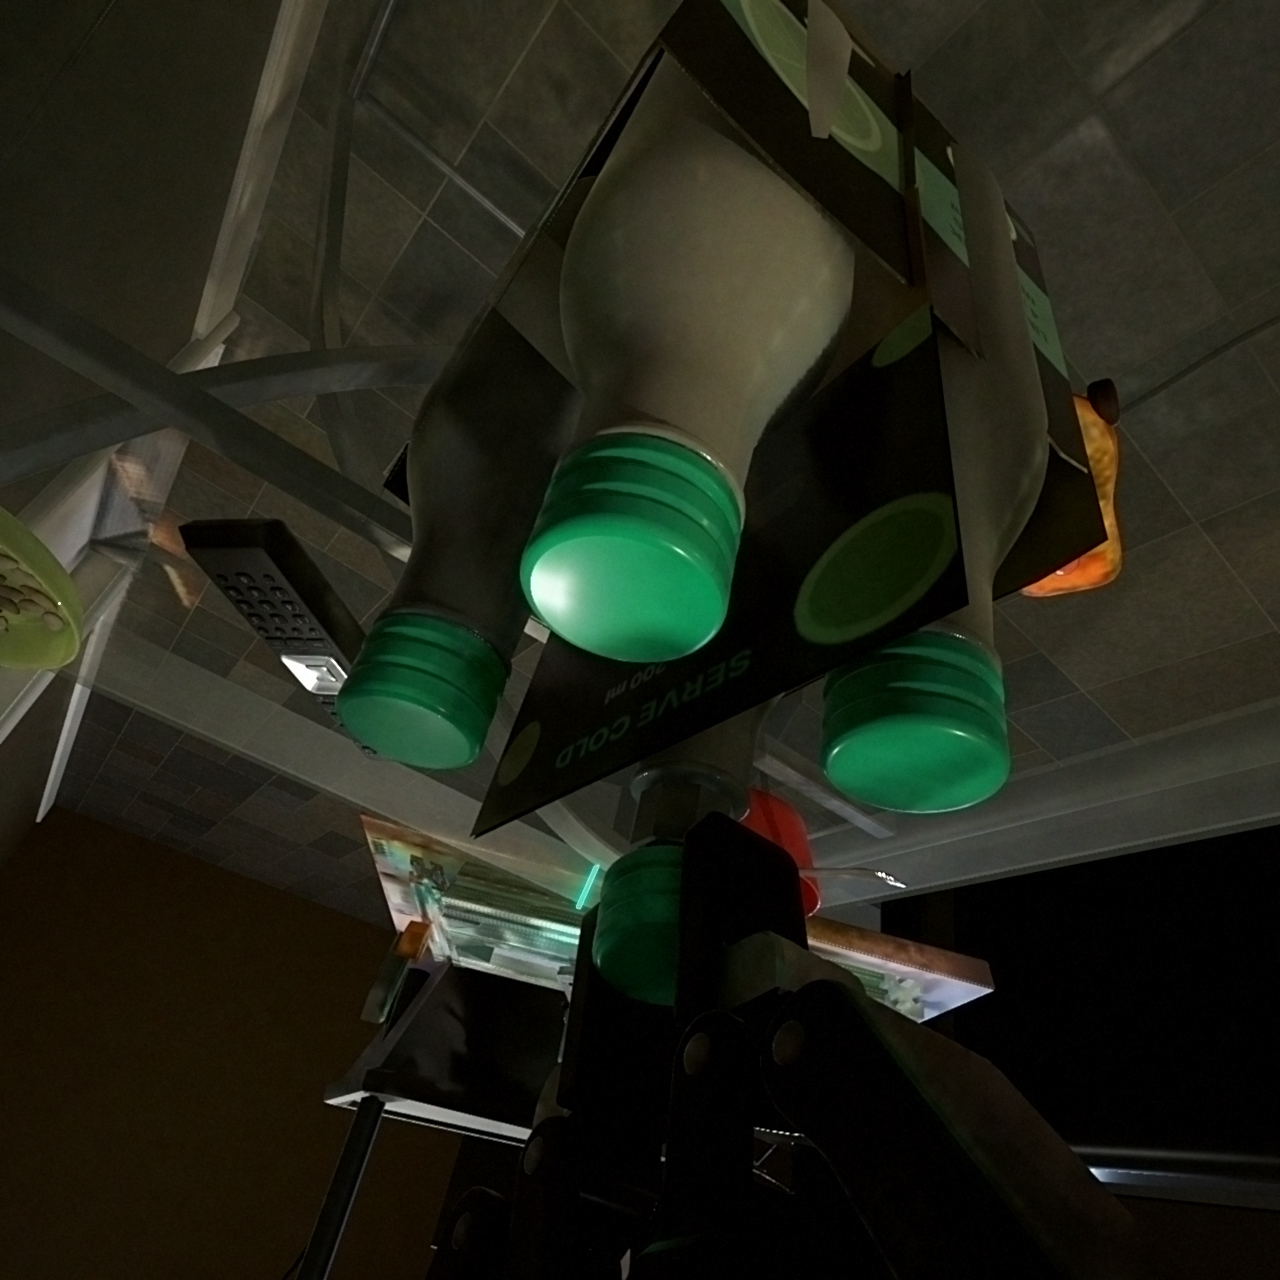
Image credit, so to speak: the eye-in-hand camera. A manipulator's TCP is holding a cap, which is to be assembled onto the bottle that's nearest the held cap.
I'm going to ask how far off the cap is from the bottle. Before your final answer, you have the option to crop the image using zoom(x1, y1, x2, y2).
zoom(550, 720, 890, 1060)
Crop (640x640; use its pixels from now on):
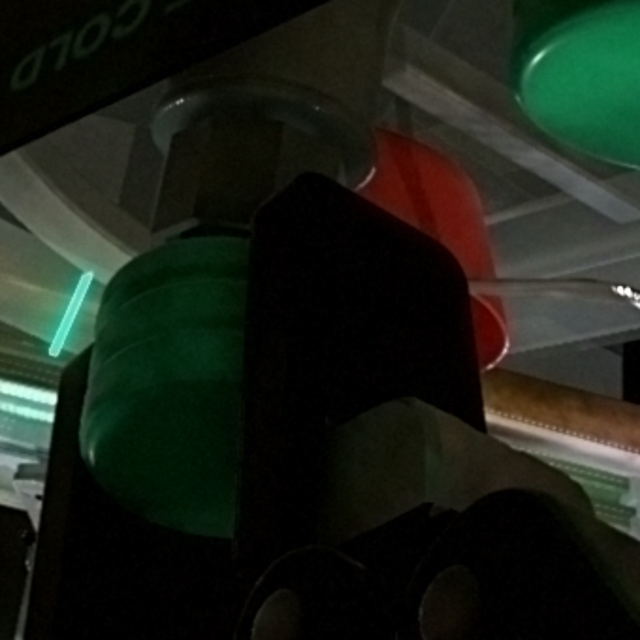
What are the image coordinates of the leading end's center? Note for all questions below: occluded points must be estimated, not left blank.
(229, 320)
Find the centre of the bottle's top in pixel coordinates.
(241, 260)
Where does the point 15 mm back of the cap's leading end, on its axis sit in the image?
(218, 462)
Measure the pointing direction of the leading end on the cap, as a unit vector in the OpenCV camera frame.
[0.09, -0.58, 0.81]
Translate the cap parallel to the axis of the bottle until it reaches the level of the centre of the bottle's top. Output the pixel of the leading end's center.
(245, 224)
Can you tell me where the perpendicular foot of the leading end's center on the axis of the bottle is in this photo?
(225, 353)
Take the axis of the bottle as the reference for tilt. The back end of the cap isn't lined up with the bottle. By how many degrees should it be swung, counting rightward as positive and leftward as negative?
-4.8°
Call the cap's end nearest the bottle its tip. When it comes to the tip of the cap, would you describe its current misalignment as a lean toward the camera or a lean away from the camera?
Away
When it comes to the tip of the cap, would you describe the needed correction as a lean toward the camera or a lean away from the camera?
Toward
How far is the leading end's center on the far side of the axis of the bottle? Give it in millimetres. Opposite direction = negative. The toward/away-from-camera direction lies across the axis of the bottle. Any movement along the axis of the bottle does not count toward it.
-9
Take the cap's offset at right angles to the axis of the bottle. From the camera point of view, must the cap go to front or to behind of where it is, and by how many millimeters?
To behind, 9 mm
